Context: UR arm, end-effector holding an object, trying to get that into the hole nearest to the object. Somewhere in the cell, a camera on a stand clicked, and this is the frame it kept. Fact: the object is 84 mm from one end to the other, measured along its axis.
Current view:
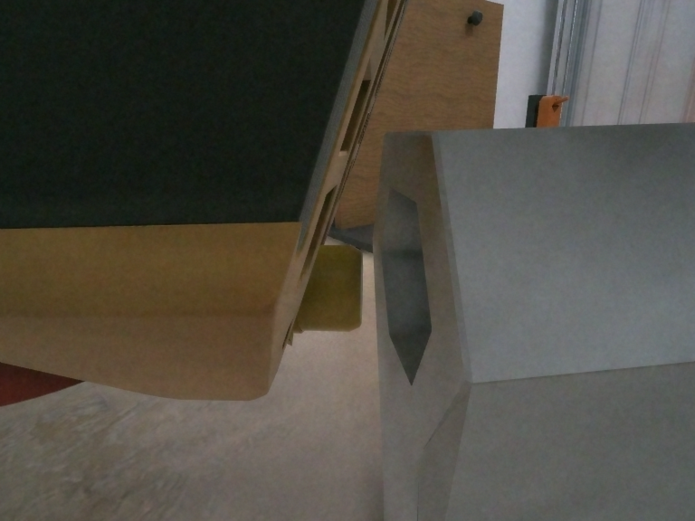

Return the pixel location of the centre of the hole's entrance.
[400, 281]
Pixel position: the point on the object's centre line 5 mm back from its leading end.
[333, 287]
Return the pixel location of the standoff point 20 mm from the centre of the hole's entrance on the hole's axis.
[276, 290]
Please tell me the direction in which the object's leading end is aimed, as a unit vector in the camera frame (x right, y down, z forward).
[1.00, 0.02, -0.06]
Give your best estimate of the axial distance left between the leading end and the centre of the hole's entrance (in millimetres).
5.8 mm
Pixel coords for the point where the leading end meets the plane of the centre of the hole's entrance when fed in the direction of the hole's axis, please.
[394, 286]
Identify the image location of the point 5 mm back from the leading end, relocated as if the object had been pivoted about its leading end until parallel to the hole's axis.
[333, 290]
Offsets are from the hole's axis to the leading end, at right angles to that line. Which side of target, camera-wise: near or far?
Far.
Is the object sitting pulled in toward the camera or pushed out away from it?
Pushed out away from the camera, 4.6 mm.
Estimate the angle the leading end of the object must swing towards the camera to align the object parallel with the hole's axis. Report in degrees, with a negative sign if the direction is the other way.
-9
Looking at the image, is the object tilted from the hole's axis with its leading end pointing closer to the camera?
Yes
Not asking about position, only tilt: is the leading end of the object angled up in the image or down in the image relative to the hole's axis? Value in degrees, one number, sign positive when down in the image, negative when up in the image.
5
